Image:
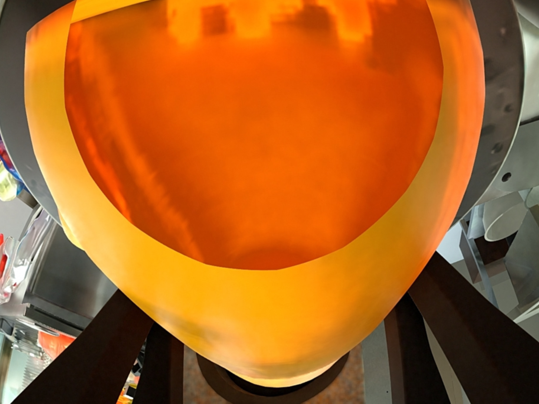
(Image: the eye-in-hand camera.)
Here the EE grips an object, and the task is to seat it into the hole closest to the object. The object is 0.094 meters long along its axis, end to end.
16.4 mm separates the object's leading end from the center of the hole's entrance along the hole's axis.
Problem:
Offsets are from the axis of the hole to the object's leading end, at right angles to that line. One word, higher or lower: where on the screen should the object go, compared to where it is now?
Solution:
lower
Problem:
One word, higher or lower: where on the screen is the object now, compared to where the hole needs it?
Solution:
higher
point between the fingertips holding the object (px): [277, 244]
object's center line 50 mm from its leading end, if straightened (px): [269, 263]
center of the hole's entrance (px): [272, 339]
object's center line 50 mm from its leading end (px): [275, 232]
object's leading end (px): [284, 327]
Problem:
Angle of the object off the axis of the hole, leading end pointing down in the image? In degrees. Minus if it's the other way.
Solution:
7.8
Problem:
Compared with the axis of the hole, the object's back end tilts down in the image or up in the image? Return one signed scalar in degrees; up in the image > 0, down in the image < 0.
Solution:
7.8
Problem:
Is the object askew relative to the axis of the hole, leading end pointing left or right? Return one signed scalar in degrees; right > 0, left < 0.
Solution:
-1.3
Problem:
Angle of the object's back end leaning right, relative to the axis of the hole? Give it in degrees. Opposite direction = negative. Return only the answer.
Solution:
1.3
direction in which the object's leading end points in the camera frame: [0.09, 0.74, 0.66]
